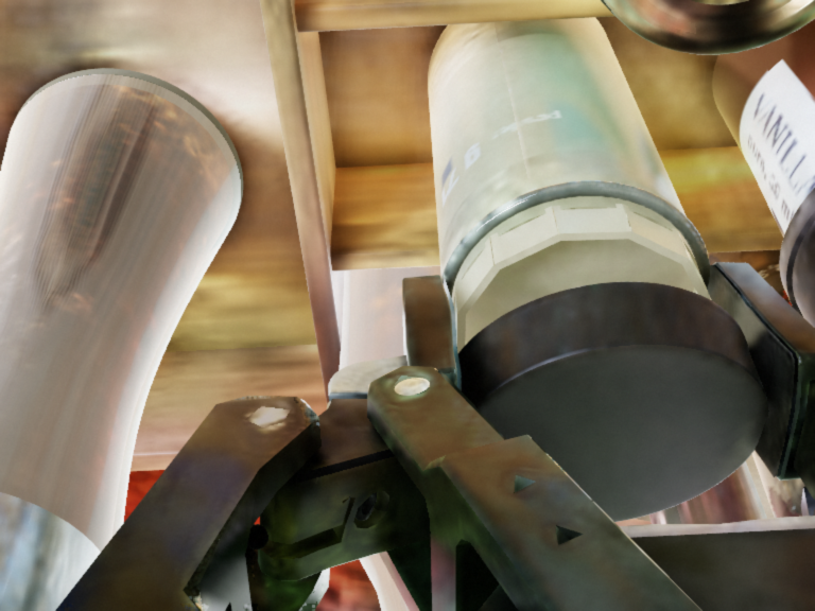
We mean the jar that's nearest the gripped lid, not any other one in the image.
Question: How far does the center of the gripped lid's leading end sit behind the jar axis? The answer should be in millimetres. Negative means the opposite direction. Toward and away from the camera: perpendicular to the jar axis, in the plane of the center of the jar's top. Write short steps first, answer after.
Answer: Leading end at [592, 386], jar at [582, 335]
Gap along the axis ≈ 9.9 mm
Pushed straight on, it lands at [583, 346]
Its miss has a component of 11.2 px away from the viewer
Scale that way ≈ 4.27 px/mm
Offset = 11.2 / 4.27 = 2.6 mm
Final answer: 2.6
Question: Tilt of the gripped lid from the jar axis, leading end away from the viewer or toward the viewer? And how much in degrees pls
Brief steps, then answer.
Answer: Leading end at [592, 386]
10 mm back along its center line: [604, 437]
If it were straight, that would be at [603, 431]
The difference has a component of 6.3 px away from the viewer
At about 4.28 px/mm, that's 6.3 / 4.28 = 1.5 mm
Its back end leans asin(1.5 / 10) = 9° that way, so its leading end points toward the viewer
Final answer: 9 deg toward
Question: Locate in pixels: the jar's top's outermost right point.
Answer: [713, 305]
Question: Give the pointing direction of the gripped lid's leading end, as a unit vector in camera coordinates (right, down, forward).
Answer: [-0.06, -0.74, 0.67]
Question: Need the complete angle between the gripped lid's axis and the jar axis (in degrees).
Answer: 8
